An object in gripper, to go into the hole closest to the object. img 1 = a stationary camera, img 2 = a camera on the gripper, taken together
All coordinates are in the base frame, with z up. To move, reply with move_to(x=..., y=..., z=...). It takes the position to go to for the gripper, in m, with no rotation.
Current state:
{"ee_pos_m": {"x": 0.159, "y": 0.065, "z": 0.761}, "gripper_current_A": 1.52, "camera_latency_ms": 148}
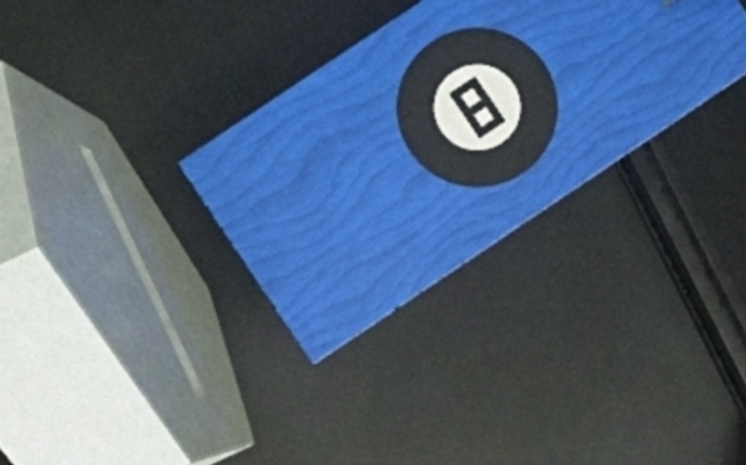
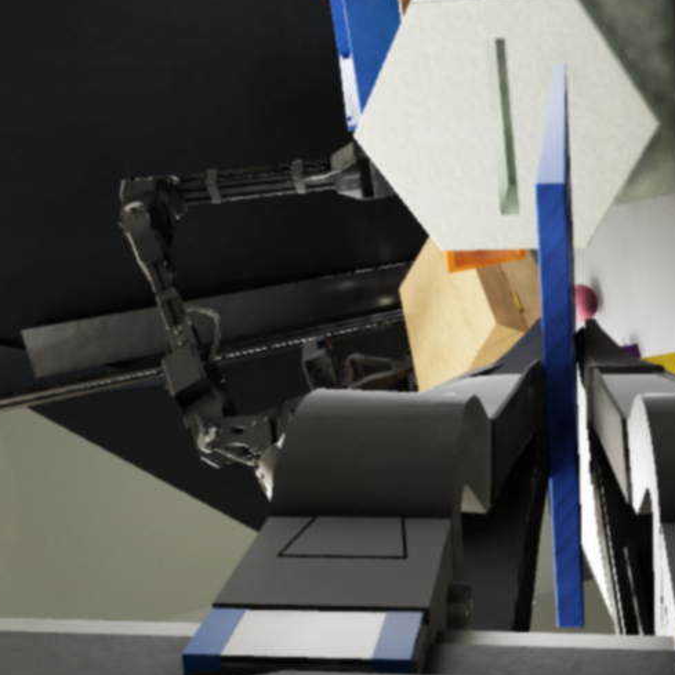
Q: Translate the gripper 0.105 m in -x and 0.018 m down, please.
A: move_to(x=0.054, y=0.065, z=0.743)
